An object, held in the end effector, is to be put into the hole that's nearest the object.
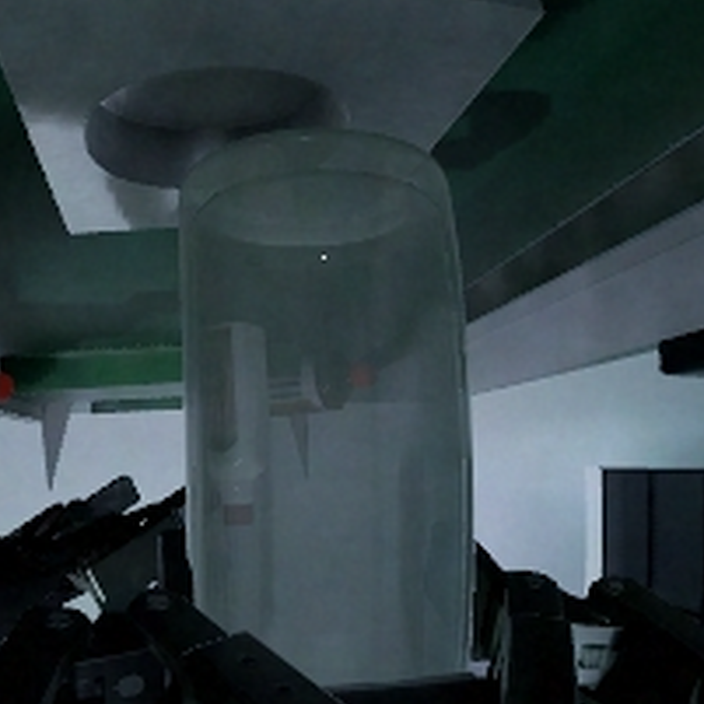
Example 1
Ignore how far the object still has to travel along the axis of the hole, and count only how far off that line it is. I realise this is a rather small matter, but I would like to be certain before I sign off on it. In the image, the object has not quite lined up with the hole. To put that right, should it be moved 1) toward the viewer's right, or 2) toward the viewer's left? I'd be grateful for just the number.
2
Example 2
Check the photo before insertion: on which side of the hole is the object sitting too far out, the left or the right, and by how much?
The right, 22 mm
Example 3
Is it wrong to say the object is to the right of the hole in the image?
No
